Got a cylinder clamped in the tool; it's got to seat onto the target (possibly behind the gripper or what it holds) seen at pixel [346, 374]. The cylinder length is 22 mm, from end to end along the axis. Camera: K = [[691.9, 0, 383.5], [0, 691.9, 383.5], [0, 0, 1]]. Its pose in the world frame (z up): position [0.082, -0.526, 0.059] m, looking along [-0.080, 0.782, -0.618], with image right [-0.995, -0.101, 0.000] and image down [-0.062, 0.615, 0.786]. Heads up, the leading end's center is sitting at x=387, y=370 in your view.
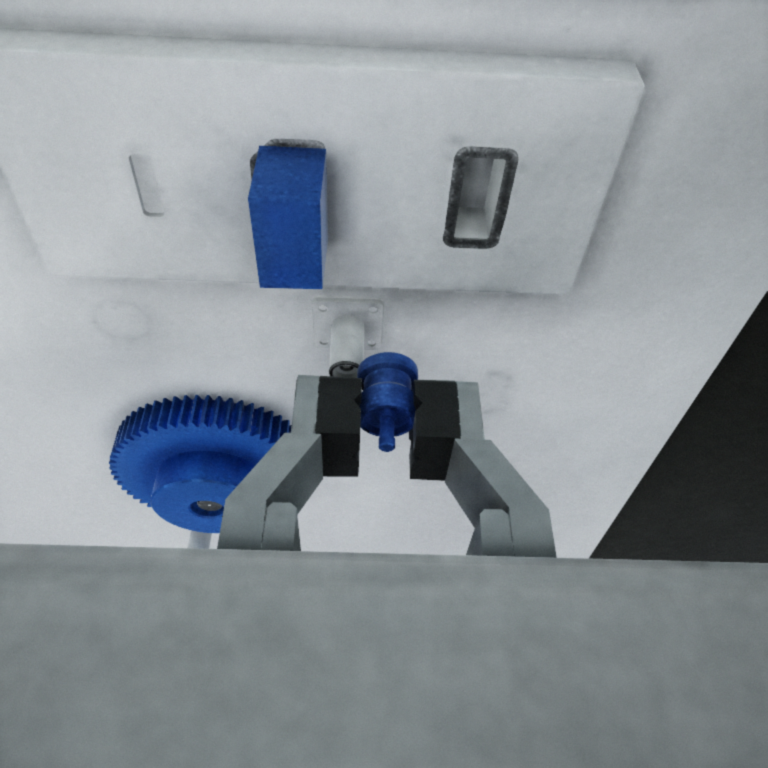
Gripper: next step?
Move the cylinder 9.9 mm to the left and 1.9 mm away from the viewer. Then slide it straight on.
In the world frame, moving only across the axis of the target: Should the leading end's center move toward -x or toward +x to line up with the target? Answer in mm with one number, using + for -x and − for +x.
-9.7
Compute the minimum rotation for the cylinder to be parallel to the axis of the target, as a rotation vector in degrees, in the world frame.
[0, 0, 0]
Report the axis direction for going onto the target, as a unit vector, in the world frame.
[0.00, 0.00, -1.00]
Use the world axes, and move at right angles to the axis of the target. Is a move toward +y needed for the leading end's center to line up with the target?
Yes
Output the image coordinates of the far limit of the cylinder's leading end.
x=386, y=388
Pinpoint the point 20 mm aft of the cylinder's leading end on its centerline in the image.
x=387, y=440
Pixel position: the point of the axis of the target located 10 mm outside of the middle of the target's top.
x=344, y=407
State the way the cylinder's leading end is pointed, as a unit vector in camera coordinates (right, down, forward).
[0.00, -0.79, 0.62]
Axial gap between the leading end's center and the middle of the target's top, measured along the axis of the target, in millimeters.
0.1 mm
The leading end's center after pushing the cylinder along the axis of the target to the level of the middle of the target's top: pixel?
x=387, y=369
